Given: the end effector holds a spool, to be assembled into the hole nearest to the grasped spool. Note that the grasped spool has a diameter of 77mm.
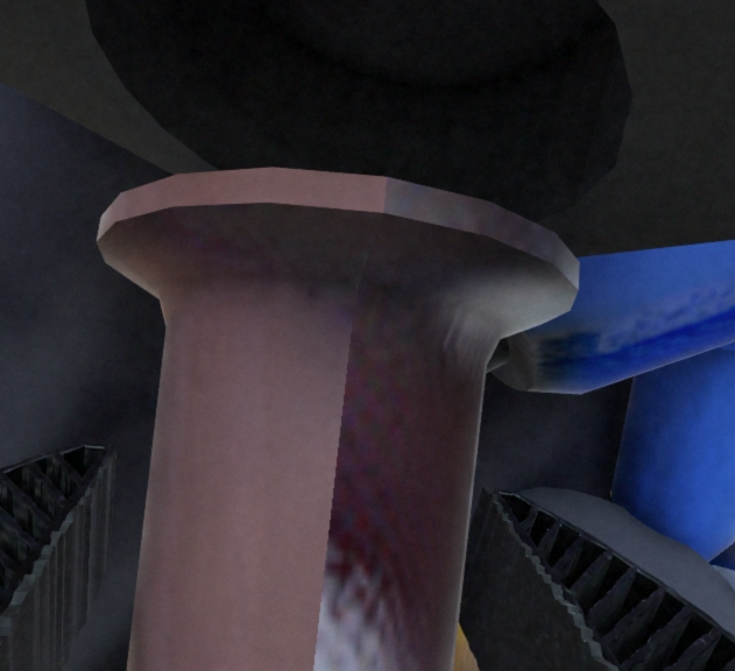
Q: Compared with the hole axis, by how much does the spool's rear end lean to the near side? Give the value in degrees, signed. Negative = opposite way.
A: 0
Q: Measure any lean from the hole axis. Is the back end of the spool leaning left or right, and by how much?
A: Right, 11°
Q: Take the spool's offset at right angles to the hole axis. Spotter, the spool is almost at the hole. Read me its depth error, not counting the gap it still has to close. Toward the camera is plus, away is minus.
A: -15.5 mm
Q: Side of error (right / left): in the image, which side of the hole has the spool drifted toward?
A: Right
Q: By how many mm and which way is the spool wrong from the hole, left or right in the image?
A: 7.0 mm right
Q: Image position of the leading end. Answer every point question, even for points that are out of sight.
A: (332, 272)
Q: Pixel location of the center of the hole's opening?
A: (338, 121)
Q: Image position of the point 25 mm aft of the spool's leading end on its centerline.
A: (315, 413)
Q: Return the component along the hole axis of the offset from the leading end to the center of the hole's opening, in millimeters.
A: 18.5
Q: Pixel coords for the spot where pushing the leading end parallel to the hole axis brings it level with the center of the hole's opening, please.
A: (362, 179)
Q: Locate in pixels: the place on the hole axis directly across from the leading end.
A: (300, 229)
